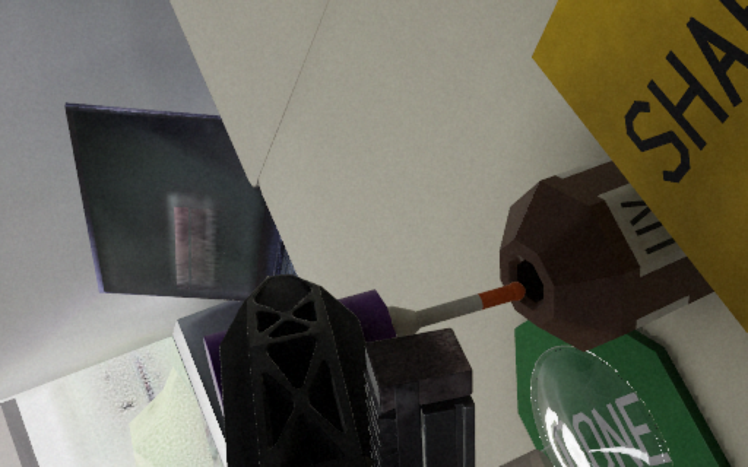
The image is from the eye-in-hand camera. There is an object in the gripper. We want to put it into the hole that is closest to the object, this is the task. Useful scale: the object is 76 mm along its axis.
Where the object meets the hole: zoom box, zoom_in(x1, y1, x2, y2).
zoom_in(410, 170, 630, 390)
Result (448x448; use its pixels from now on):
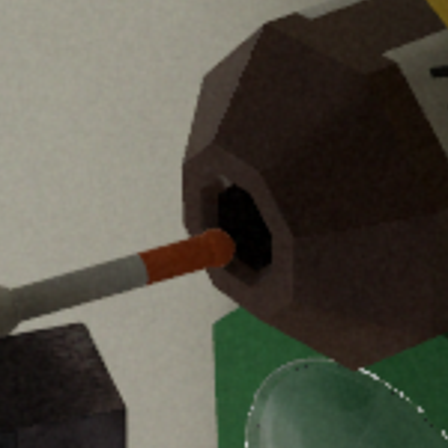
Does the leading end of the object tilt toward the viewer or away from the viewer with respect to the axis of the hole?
toward
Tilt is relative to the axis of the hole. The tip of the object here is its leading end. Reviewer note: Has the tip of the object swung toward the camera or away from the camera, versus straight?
The tip has swung 8° toward the camera.
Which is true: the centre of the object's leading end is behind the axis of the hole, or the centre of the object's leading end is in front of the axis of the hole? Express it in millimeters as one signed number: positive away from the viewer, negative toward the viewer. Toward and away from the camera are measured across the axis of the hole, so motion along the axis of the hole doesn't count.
-10.6
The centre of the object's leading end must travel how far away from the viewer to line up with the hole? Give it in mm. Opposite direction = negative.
10.6
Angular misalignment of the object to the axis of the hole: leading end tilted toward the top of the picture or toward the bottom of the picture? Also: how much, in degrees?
6° down
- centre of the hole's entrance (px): [235, 231]
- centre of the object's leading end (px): [232, 243]
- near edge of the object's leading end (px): [239, 240]
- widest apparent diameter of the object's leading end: 36 px
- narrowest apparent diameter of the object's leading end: 14 px
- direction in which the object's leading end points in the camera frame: [0.94, -0.24, 0.25]
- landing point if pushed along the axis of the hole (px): [282, 222]
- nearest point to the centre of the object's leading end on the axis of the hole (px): [187, 251]
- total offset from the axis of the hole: 10.6 mm
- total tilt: 10°
